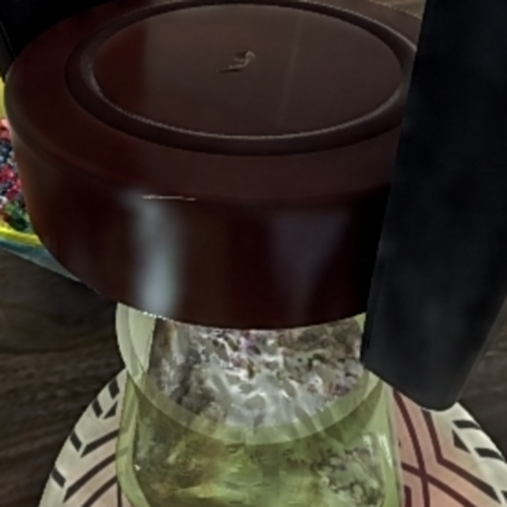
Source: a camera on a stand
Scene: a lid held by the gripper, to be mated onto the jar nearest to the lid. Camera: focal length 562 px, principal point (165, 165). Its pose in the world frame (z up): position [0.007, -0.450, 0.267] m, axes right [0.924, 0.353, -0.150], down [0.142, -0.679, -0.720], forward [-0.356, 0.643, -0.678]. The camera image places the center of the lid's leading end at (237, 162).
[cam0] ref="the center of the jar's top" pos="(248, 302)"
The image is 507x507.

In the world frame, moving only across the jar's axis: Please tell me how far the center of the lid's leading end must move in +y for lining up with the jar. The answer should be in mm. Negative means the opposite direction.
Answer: 0
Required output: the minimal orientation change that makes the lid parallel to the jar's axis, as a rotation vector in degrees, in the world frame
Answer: [10, -4, 0]
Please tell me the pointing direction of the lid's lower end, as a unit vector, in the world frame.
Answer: [-0.07, -0.17, -0.98]
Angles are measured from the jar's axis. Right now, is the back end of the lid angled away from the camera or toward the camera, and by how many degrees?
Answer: Away from the camera, 8 degrees
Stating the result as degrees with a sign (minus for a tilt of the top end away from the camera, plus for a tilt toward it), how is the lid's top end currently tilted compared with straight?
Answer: -8°
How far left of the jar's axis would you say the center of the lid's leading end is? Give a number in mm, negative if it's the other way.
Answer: 0
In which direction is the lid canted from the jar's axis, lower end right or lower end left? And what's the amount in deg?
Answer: Left, 7°
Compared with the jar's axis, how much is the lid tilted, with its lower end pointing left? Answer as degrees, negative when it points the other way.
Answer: +7
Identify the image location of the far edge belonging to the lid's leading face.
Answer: (226, 69)
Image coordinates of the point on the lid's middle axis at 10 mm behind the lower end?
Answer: (242, 79)
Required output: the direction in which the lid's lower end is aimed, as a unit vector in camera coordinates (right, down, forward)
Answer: [0.02, 0.81, 0.58]
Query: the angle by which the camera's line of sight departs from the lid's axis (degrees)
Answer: 55°
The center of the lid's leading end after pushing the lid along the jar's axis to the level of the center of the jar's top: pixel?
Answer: (249, 303)
